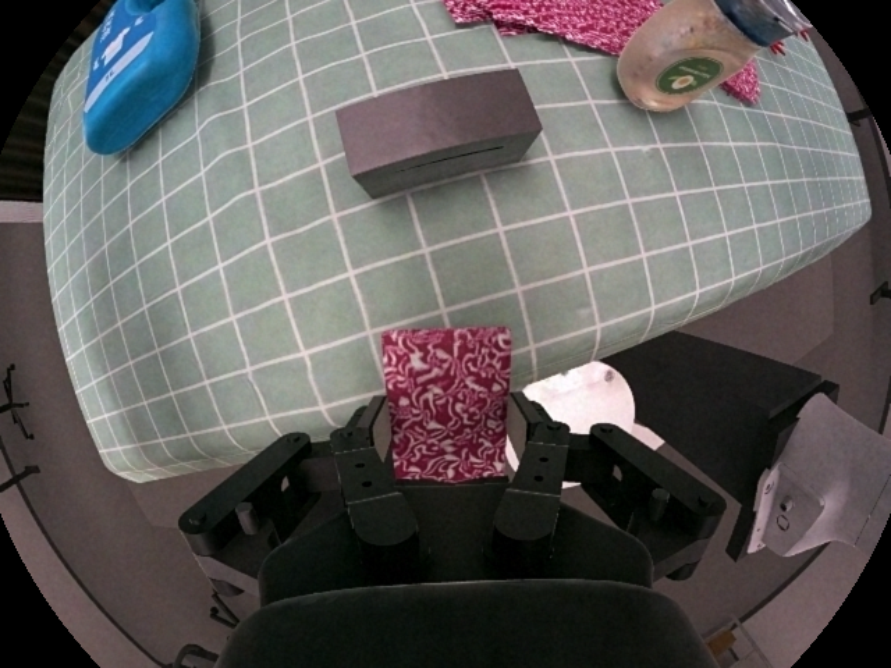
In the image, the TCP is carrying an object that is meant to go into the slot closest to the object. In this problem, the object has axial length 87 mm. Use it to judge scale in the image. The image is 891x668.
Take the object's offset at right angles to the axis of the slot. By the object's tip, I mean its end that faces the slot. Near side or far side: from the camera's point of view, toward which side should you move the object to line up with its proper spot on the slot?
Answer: Far side
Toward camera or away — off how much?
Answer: 28.4 mm toward the camera.
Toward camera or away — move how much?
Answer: 28.4 mm away from the camera.
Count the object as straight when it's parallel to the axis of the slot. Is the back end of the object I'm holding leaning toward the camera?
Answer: No.
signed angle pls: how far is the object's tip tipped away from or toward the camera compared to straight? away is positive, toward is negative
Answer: -4°
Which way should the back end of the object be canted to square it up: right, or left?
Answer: It should be canted right.
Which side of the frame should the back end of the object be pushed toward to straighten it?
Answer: Right
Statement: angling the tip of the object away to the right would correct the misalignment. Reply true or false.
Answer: false
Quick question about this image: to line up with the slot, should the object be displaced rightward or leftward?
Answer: It should be displaced rightward.
